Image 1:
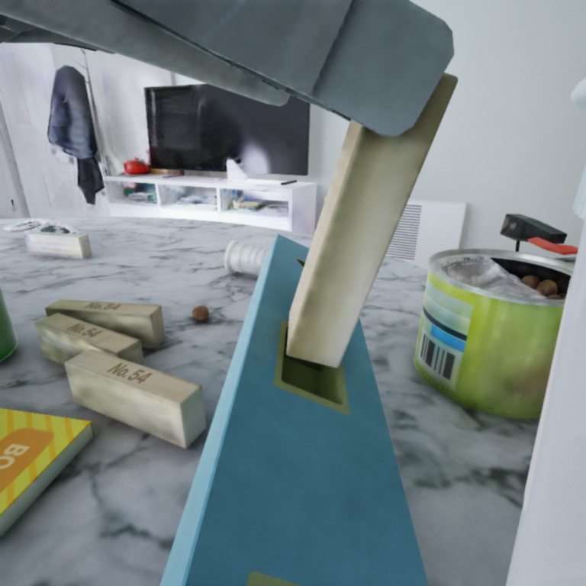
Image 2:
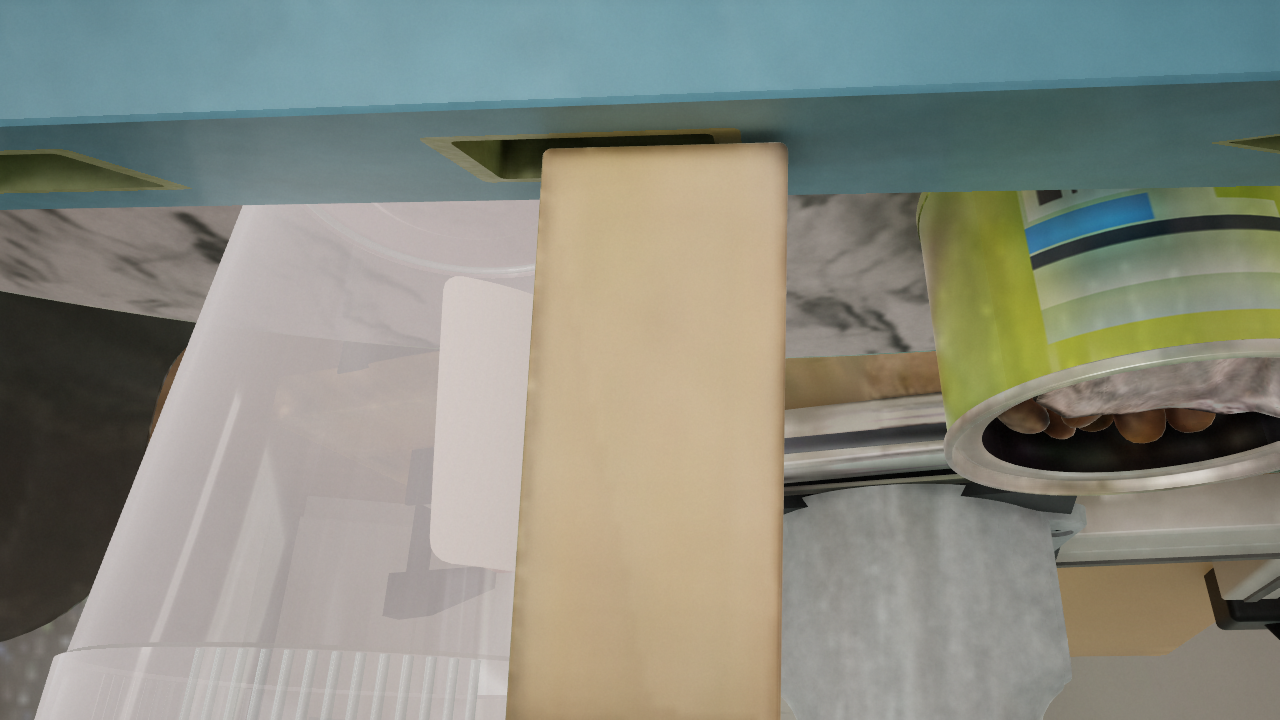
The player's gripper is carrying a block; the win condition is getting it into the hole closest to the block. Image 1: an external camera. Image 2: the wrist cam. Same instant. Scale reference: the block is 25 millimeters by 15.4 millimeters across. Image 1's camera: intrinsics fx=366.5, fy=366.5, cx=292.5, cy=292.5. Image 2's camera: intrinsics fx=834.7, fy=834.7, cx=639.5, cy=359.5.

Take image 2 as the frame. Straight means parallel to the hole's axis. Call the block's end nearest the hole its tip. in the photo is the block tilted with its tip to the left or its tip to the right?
right
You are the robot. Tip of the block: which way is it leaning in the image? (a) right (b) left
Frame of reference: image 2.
a
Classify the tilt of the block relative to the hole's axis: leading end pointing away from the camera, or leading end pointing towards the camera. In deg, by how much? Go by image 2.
10° away
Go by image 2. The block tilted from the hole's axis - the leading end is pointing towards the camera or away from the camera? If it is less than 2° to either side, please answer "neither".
away
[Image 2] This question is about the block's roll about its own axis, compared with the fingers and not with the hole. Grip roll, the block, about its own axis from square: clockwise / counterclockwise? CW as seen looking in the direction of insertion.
counterclockwise
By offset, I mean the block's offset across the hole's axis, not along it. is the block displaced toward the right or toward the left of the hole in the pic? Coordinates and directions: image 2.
toward the right
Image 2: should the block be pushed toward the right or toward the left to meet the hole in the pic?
toward the left
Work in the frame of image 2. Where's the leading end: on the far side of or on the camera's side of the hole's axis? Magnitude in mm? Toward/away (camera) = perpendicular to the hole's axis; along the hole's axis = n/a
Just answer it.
3 mm to the camera's side
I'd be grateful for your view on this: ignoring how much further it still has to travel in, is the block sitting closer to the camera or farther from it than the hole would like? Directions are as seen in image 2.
closer
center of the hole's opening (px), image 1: (311, 361)
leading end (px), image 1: (311, 338)
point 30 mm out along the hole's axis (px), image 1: (364, 276)
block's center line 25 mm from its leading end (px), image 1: (337, 266)
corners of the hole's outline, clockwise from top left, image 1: (286, 325), (335, 346), (343, 406), (280, 380)
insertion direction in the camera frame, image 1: [-0.43, 0.81, 0.40]
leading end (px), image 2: (671, 172)
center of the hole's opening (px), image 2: (594, 159)
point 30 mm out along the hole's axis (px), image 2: (591, 426)
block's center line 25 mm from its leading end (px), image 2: (662, 400)
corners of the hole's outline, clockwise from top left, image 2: (447, 141), (712, 133), (722, 174), (501, 179)
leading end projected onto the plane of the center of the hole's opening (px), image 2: (671, 154)
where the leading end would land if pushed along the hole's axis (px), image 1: (308, 343)
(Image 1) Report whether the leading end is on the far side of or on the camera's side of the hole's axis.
far side
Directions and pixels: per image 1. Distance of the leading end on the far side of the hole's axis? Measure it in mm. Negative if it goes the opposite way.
8
